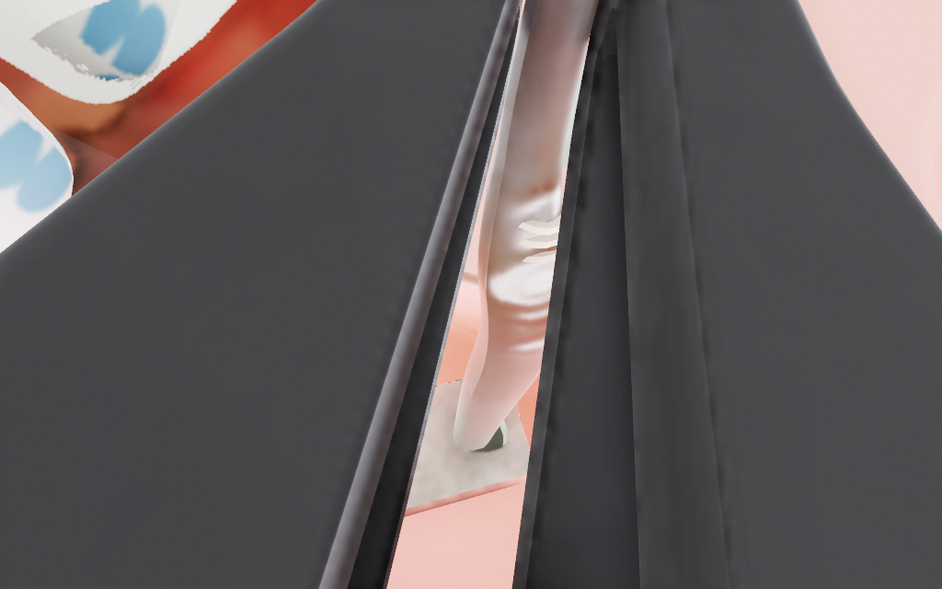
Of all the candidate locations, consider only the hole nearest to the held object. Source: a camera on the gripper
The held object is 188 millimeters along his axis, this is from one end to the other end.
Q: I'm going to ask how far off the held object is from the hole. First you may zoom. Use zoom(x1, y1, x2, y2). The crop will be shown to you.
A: zoom(430, 360, 560, 490)
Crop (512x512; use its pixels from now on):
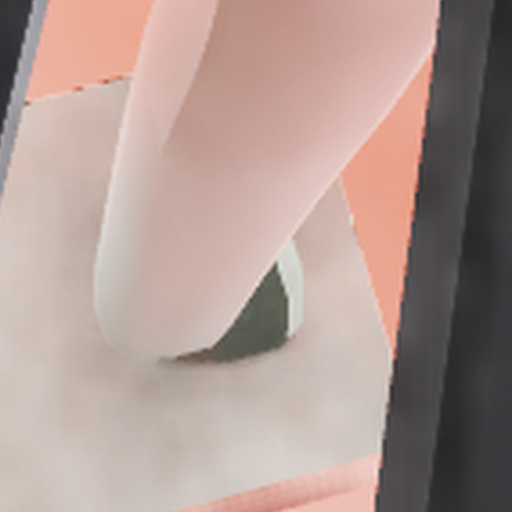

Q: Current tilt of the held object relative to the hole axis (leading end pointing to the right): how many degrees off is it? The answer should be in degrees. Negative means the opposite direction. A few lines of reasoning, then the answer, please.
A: Leading end at (162,297)
50 mm back along its center line: (238,60)
If it were straight, that would be at (209,138)
The difference has a component of 29.5 px to the right
At about 23.02 px/mm, that's 29.5 / 23.02 = 1.3 mm
Its top leans asin(1.3 / 50) = 1° that way, so its leading end points to the left
Final answer: -1

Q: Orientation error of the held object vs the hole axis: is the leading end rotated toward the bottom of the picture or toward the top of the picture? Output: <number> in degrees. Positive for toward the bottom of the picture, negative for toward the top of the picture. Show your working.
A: Leading end at (162,297)
50 mm back along its center line: (238,60)
If it were straight, that would be at (209,138)
The difference has a component of 78.2 px toward the top of the picture
At about 22.92 px/mm, that's 78.2 / 22.92 = 3.4 mm
Its top leans asin(3.4 / 50) = 4° that way, so its leading end points toward the bottom of the picture
Final answer: +4

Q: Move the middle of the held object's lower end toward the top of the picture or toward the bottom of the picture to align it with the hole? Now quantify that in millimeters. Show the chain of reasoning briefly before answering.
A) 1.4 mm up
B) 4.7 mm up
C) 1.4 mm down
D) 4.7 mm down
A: Leading end at (162,297), hole at (213,284)
Gap along the axis ≈ 5.2 mm
Pushed straight in, it lands at (159,309)
Its miss has a component of 24.8 px toward the bottom of the picture
Scale that way ≈ 17.17 px/mm
Offset = 24.8 / 17.17 = 1.4 mm
Final answer: A
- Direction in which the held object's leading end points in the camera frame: [-0.07, 0.36, 0.93]
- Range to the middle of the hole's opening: 20.2 cm
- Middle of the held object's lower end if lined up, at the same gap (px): (218,271)
